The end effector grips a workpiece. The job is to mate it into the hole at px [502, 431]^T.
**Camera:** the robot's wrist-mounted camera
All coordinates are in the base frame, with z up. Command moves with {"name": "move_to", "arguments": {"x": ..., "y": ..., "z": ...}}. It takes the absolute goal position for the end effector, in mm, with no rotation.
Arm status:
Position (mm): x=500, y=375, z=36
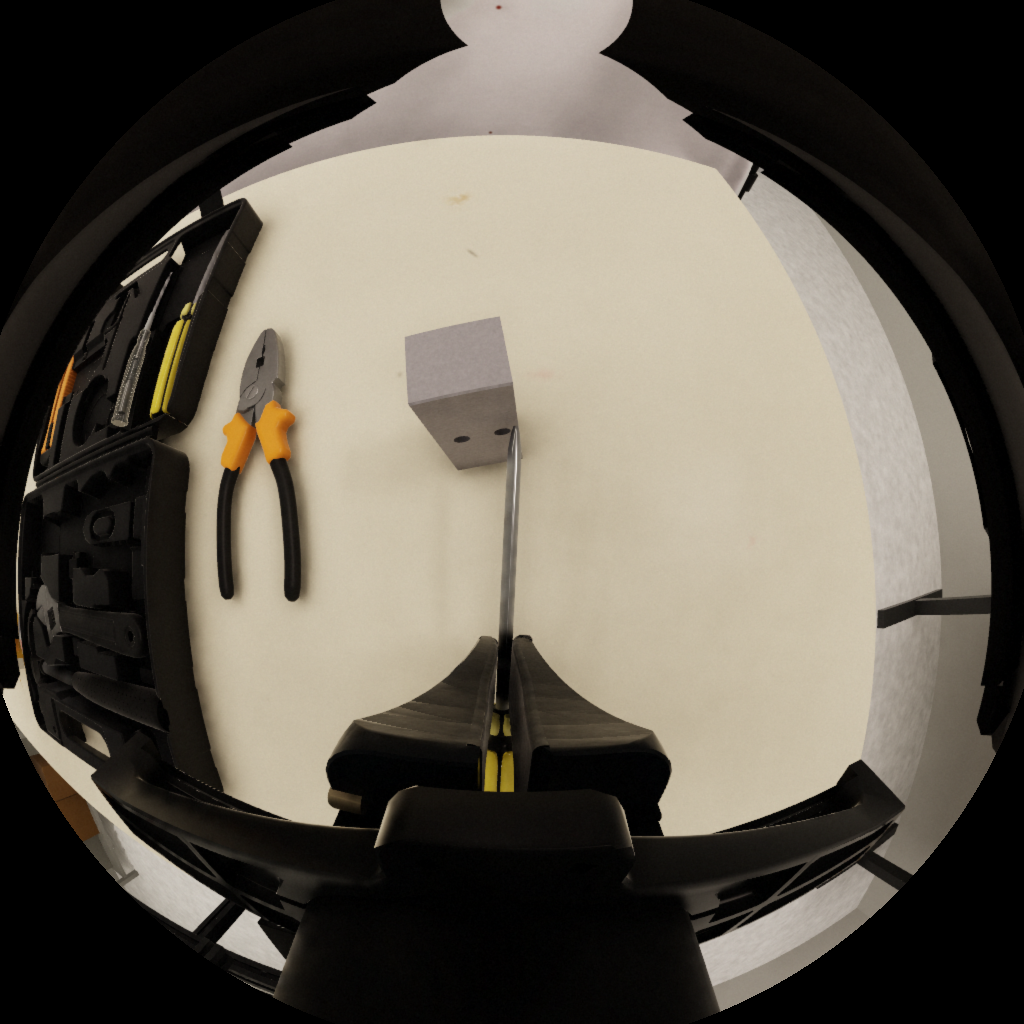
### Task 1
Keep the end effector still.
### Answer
{"name": "move_to", "arguments": {"x": 500, "y": 375, "z": 36}}
